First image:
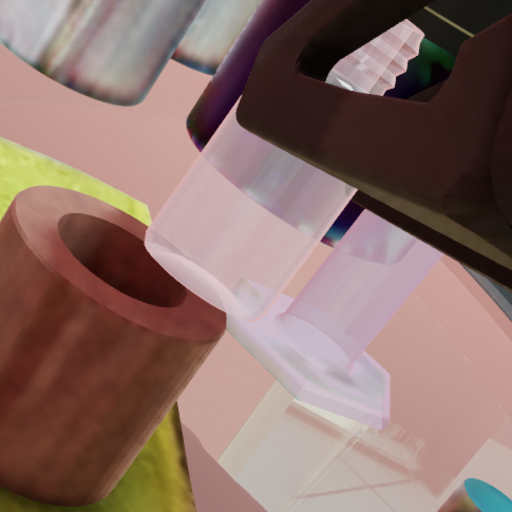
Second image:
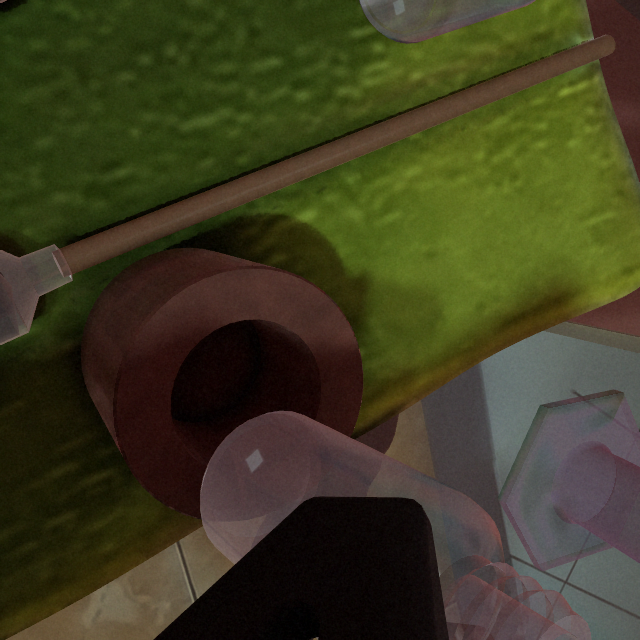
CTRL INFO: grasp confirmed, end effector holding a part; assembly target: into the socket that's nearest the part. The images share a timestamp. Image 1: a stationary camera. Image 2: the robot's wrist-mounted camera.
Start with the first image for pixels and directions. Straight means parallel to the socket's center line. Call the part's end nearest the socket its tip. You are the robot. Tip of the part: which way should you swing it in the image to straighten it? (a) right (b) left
a
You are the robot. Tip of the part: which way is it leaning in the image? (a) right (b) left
b
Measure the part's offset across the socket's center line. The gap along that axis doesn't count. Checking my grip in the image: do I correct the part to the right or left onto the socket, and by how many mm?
Left, 12 mm
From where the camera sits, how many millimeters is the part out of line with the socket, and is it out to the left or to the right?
12 mm, to the right
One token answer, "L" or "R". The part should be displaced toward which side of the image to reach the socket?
L
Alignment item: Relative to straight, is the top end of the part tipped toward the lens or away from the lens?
The top end is tipped 11° away from the lens.
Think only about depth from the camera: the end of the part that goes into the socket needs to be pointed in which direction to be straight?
Away from the camera
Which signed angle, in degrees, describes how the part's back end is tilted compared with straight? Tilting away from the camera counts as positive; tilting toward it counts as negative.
+11°
